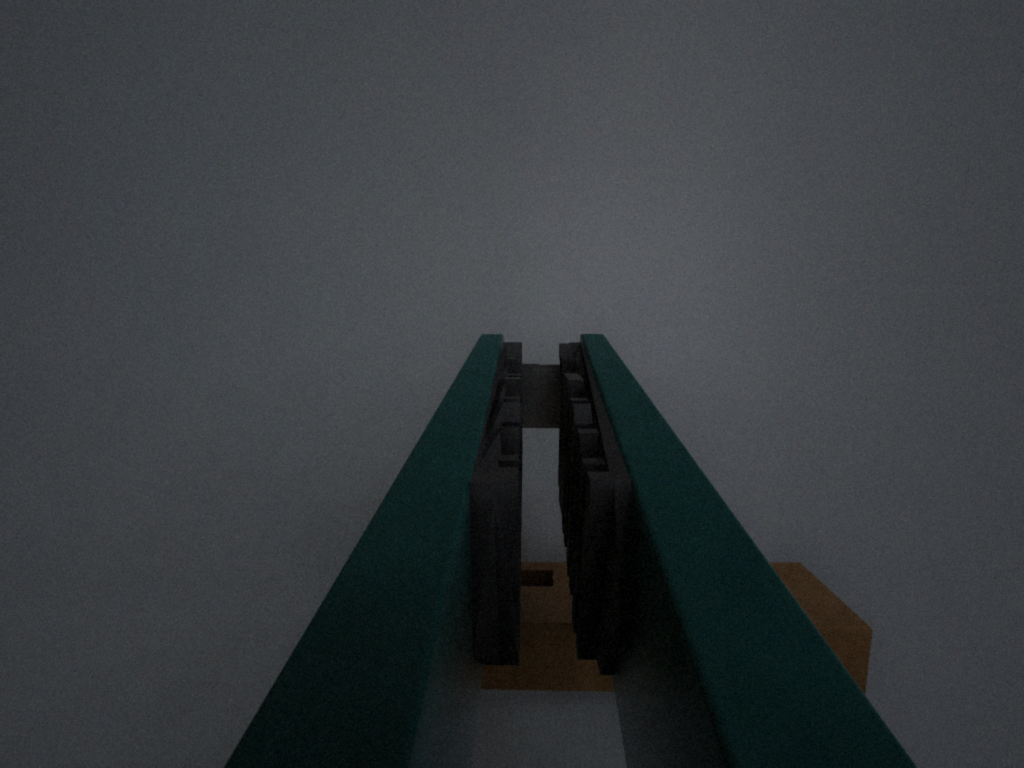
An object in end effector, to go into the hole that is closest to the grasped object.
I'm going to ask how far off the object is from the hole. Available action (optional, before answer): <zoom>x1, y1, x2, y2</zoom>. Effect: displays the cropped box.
<zoom>370, 230, 760, 620</zoom>
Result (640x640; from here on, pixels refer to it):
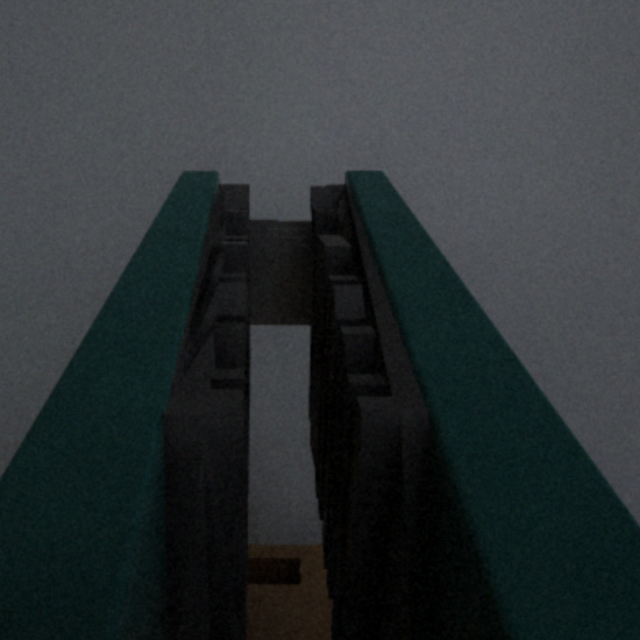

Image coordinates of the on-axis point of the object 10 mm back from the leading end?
[277, 240]

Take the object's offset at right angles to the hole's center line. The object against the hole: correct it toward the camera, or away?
toward the camera

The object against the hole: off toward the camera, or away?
away

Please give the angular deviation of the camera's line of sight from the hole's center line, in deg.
57°

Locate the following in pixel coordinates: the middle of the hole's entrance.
[262, 570]

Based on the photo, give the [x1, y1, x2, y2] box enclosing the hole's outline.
[222, 557, 301, 584]

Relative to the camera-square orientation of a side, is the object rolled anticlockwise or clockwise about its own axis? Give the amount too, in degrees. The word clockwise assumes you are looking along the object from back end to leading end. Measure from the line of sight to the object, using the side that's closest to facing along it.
Anticlockwise, 1°

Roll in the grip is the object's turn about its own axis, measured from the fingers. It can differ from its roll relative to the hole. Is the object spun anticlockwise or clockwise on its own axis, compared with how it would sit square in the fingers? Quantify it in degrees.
0°

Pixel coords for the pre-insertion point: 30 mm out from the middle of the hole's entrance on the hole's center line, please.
[257, 341]

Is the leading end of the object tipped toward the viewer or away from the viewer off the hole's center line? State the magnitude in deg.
Away, 16°

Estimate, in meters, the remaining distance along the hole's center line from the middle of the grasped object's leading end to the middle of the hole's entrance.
0.0327 m

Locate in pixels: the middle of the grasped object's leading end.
[276, 315]

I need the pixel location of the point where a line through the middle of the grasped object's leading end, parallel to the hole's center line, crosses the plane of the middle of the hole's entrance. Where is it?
[280, 561]

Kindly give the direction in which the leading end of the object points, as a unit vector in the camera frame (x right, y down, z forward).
[0.02, 0.91, 0.42]

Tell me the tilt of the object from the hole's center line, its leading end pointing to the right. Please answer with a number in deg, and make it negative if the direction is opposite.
-1
